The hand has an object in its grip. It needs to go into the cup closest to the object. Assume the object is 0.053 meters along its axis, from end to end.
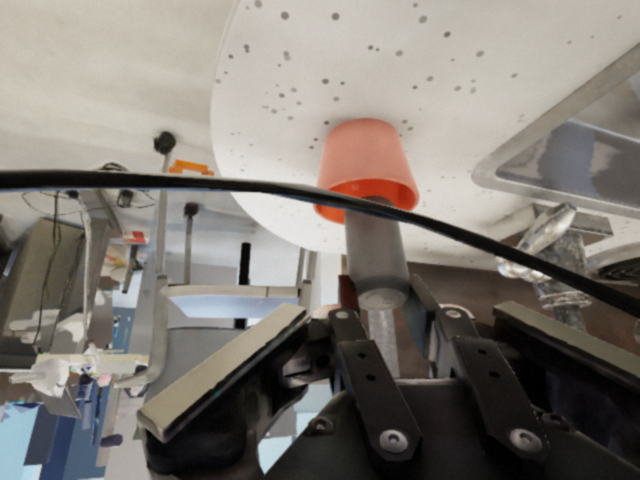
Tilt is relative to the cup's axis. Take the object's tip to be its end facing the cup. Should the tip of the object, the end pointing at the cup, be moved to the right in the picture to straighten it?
Yes
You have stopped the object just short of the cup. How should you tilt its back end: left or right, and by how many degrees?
Left, 3°
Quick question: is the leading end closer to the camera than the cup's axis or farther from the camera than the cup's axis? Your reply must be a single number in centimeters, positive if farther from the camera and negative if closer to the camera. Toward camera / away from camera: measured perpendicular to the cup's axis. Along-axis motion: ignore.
-0.08
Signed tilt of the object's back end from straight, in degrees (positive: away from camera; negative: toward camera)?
-15°
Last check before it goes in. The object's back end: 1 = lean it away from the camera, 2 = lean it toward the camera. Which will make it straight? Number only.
1
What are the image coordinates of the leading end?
(369, 211)
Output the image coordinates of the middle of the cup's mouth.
(365, 205)
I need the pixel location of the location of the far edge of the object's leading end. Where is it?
(370, 227)
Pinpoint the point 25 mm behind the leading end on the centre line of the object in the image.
(374, 249)
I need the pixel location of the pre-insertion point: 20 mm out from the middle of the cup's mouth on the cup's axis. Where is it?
(367, 239)
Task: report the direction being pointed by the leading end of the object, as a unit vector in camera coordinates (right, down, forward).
[-0.01, -0.80, 0.60]
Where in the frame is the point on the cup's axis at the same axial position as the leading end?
(365, 212)
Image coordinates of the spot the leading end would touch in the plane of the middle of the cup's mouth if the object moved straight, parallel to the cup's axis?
(369, 204)
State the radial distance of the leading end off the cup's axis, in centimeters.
0.23
